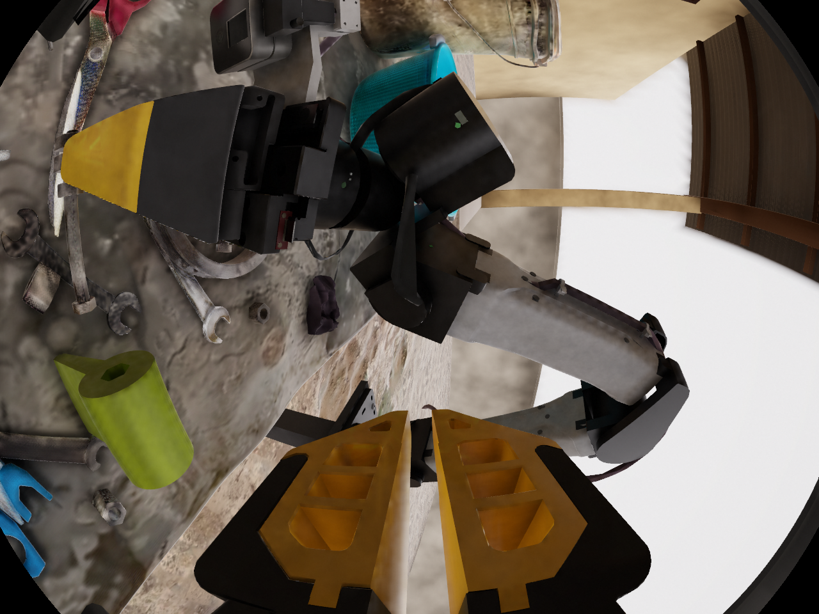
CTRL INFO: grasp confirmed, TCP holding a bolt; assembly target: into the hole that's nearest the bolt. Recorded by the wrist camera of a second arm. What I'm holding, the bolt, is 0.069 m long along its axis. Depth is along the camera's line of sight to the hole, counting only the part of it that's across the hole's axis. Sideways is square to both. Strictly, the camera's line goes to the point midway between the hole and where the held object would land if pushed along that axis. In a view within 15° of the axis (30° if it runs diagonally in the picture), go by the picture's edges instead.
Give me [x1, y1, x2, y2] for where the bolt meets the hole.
[0, 170, 250, 420]
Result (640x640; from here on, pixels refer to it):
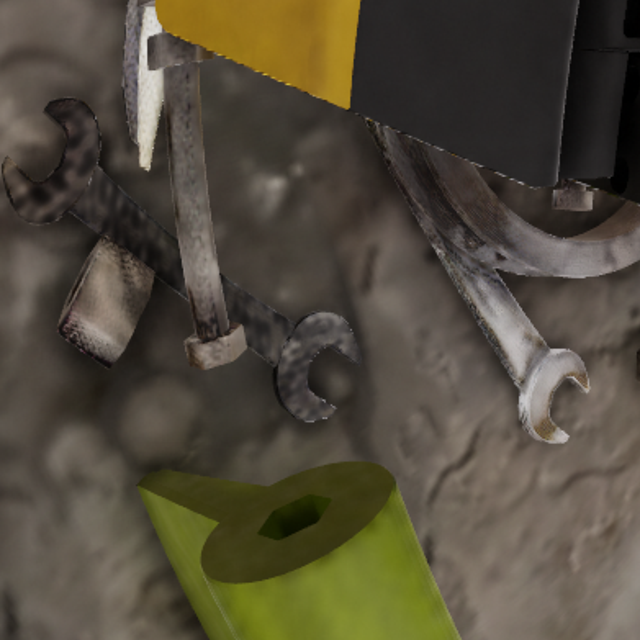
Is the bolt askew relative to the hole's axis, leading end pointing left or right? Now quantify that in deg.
4° left
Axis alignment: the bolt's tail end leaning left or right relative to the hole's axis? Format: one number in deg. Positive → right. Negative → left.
4
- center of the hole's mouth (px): (294, 516)
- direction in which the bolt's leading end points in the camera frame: [-0.10, 0.93, 0.36]
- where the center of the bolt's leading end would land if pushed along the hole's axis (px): (276, 521)
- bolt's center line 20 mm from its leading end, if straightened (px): (187, 230)
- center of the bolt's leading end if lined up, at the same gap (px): (237, 350)
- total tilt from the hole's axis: 7°
